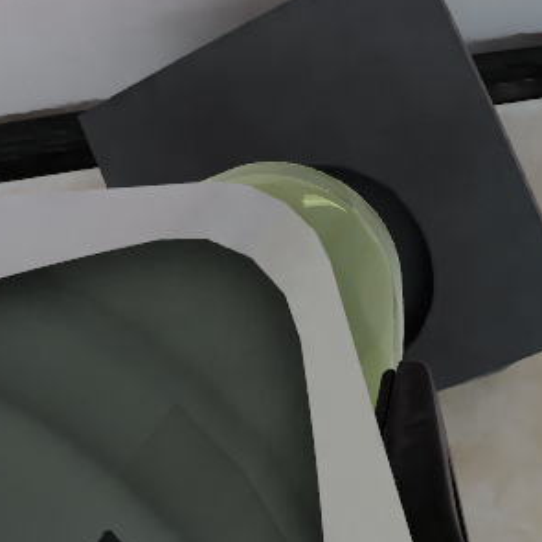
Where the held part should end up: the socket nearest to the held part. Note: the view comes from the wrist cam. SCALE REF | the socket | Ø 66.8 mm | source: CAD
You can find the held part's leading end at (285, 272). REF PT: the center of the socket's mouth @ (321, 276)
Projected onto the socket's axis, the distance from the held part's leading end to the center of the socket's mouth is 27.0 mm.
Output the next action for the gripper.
Swing the held part's tail end 12 degrees toward the top of the picture, pivoting on its leading end. Move the held part 2.4 mm to the right and 7.3 mm toward the bottom of the picture. Then push it straight in.
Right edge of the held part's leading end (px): (402, 278)
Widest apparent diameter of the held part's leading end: 234 px
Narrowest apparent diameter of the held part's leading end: 202 px
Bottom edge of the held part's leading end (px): (292, 371)
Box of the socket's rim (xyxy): [216, 164, 433, 381]
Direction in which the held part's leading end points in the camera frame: [0.22, -0.27, 0.94]
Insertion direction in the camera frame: [0.25, -0.07, 0.97]
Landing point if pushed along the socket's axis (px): (313, 251)
